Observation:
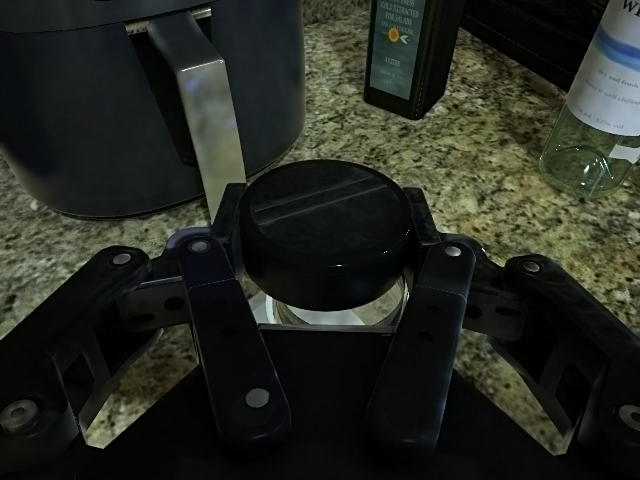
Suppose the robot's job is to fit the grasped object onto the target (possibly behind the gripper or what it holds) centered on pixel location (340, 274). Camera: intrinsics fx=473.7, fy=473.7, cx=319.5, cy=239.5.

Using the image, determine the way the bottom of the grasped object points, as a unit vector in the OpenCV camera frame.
[-0.02, 0.75, 0.66]
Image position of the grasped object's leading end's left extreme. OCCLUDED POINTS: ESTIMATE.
(243, 246)
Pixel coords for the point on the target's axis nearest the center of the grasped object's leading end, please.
(342, 252)
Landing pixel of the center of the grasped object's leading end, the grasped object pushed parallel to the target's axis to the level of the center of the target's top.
(323, 272)
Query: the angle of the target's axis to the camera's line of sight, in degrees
37 degrees
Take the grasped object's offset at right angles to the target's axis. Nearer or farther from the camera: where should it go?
nearer
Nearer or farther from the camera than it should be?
farther
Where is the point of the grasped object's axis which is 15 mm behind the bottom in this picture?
(325, 215)
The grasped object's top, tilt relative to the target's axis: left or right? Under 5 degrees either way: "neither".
neither
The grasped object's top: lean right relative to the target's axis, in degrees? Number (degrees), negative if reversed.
0
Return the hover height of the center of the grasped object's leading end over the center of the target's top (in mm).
12.4 mm
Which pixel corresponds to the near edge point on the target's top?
(338, 335)
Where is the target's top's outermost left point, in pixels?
(272, 271)
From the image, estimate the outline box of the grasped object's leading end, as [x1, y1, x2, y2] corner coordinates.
[242, 201, 404, 312]
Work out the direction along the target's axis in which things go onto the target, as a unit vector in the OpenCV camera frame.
[-0.01, 0.66, 0.75]
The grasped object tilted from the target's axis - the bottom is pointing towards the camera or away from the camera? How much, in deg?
towards, 7 degrees
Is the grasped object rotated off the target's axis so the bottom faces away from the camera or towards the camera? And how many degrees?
towards, 7 degrees
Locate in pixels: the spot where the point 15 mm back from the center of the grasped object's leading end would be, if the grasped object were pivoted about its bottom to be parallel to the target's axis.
(324, 219)
